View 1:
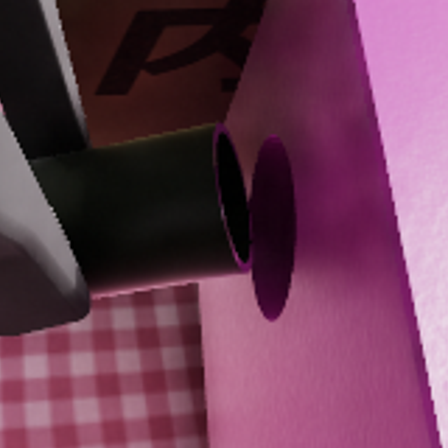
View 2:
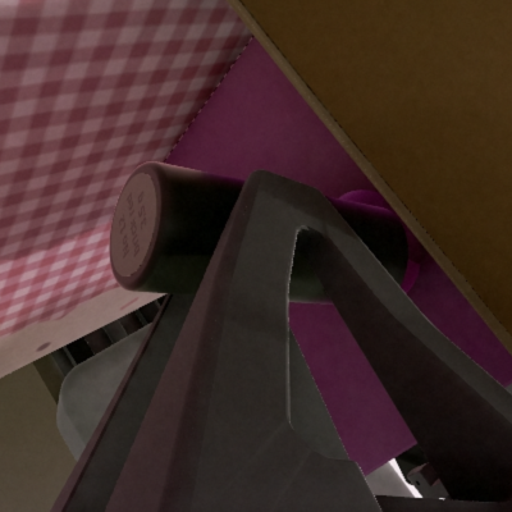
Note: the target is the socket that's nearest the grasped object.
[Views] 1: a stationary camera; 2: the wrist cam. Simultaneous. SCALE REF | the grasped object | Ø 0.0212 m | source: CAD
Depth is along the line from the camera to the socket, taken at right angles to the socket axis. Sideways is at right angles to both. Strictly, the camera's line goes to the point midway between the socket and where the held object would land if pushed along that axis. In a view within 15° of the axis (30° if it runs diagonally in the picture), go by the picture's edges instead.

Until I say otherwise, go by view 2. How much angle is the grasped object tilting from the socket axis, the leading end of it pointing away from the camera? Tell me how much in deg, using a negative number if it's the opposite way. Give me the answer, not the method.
-5

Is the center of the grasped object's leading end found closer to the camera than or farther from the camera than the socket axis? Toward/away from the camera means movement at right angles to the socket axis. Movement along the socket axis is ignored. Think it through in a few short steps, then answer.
View 2: leading end at [372, 256], socket at [368, 247]
View 1: leading end at [234, 197], socket at [269, 227]
Let g be the gap along the axis, d the offset away from view 2's camera, and s the offset downward in view 2
s ≈ 2.1 mm
In view 2 it looks 0.2 mm out along the axis: 0.59 g + 0.81 d - 0.01 s = 0.2
In view 1 it looks 4.9 mm out along the axis: 0.97 g - 0.06 d - 0.24 s = 4.9
Solving: g = 5.3 mm, d = -3.6 mm
=> closer

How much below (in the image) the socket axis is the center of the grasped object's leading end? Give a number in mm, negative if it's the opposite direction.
+2.1
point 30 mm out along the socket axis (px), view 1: [53, 223]
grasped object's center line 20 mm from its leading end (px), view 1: [99, 221]
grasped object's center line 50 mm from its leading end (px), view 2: [152, 226]
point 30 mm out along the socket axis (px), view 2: [284, 290]
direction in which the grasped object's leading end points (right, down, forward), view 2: [0.75, 0.21, 0.63]
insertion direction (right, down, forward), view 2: [0.55, -0.14, 0.82]
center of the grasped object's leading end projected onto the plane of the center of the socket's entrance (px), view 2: [385, 249]
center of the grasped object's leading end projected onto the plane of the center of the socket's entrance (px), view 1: [272, 198]

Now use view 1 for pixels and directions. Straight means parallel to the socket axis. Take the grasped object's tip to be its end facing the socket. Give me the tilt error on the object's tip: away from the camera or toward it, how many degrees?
Toward the camera, 23°

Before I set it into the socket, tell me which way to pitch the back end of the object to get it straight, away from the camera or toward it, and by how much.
Toward the camera by 23°

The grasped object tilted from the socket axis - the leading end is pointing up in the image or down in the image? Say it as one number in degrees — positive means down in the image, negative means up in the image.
-11

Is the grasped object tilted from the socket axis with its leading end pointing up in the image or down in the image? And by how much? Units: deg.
up, 11°
